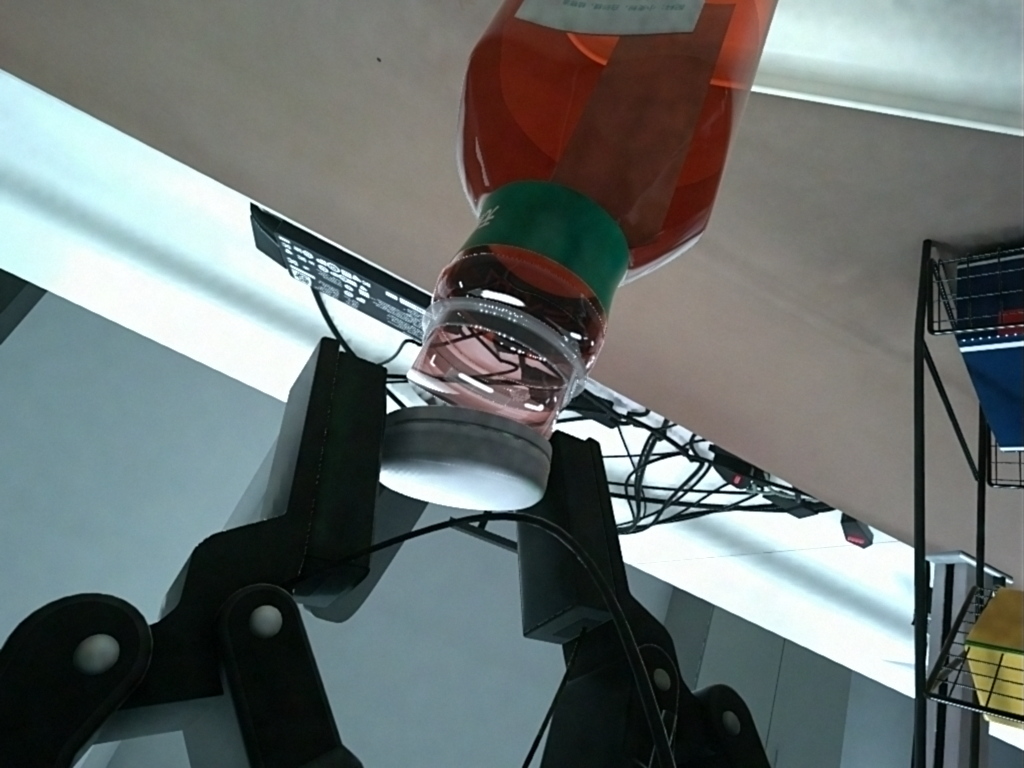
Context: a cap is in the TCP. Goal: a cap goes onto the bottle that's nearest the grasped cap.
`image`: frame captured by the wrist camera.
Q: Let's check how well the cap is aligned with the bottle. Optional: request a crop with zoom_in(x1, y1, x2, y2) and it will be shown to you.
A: zoom_in(320, 310, 610, 600)
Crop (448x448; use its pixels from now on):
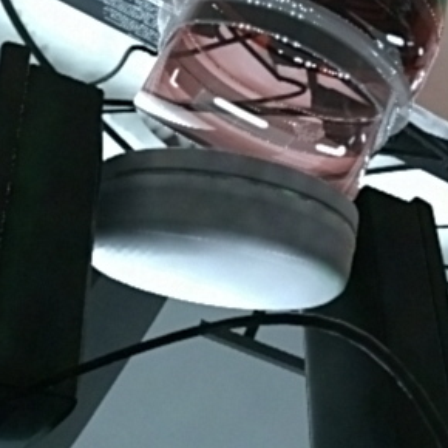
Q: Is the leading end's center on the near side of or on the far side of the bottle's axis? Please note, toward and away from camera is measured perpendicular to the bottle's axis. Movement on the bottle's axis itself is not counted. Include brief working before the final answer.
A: Leading end at (225, 200), bottle at (244, 150)
Gap along the axis ≈ 6.1 mm
Pushed straight on, it lands at (241, 165)
Its miss has a component of 14.7 px to the far side
Scale that way ≈ 2.28 px/mm
Offset = 14.7 / 2.28 = 6.4 mm
=> Far side
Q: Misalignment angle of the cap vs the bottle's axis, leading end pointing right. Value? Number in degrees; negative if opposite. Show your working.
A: Leading end at (225, 200)
10 mm back along its center line: (214, 265)
If it were straight, that would be at (198, 260)
The difference has a component of 16.2 px right
At about 6.87 px/mm, that's 16.2 / 6.87 = 2.4 mm
Its back end leans asin(2.4 / 10) = 14° that way, so its leading end points left
=> -14
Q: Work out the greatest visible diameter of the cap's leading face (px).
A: 268 px
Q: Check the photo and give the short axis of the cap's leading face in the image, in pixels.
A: 87 px
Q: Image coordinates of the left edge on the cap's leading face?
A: (91, 174)
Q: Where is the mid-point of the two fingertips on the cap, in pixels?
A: (210, 152)
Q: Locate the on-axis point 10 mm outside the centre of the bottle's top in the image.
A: (217, 211)
